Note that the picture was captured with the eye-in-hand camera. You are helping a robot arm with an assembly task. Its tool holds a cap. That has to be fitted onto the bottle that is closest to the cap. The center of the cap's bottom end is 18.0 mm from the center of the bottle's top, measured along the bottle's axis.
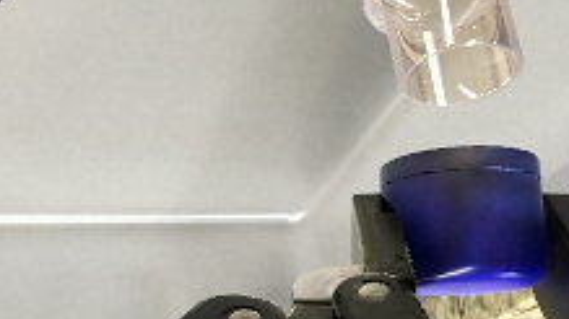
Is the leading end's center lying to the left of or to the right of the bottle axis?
left
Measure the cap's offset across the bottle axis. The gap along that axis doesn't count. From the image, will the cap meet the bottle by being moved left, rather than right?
No
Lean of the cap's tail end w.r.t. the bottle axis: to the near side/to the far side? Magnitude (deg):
8° to the far side
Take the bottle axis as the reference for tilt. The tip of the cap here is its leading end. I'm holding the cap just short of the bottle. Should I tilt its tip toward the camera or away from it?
Away from the camera.
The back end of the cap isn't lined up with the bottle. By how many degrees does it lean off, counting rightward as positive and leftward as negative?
-8°
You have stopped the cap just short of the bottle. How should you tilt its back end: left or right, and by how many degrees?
Right, 8°
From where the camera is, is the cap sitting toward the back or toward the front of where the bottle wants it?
back
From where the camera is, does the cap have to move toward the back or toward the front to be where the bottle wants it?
front
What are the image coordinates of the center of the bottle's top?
(461, 75)
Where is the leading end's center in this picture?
(458, 166)
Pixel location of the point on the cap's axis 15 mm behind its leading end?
(464, 243)
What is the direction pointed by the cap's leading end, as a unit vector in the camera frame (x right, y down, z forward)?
[-0.04, -0.97, 0.24]
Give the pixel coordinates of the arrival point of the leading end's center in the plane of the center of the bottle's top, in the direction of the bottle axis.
(441, 84)
